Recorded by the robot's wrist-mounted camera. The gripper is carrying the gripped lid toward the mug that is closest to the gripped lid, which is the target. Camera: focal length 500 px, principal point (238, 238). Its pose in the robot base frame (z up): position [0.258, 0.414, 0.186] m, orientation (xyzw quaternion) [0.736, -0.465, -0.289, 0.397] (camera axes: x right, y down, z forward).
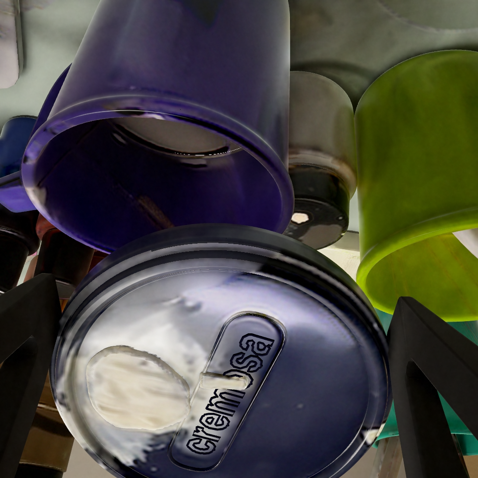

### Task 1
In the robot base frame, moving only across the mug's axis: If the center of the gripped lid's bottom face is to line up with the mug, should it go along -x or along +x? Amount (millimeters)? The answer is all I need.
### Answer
-x, 9 mm
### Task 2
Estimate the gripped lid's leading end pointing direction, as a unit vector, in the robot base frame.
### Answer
[-0.50, -0.18, -0.85]
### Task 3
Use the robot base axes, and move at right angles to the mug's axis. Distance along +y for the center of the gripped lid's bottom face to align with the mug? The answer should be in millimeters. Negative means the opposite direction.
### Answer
22
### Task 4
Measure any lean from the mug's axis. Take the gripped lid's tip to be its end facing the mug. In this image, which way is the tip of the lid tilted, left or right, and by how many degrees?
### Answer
Right, 2 degrees
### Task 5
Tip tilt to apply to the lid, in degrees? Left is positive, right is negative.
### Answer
+2°
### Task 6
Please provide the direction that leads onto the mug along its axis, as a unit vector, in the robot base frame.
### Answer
[0.00, 0.00, -1.00]
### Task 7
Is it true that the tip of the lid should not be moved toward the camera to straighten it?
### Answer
No
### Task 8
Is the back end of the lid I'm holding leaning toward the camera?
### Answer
Yes.
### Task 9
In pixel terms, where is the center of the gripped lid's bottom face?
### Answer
(222, 372)
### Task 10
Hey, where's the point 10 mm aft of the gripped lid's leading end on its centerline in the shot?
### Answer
(221, 399)
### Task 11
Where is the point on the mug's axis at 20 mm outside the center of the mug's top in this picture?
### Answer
(151, 260)
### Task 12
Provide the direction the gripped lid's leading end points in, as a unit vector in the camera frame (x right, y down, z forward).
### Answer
[0.01, -0.45, 0.89]
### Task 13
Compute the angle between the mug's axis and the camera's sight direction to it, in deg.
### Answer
56°
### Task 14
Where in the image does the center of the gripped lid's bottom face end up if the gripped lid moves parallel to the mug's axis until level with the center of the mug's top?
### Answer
(234, 212)
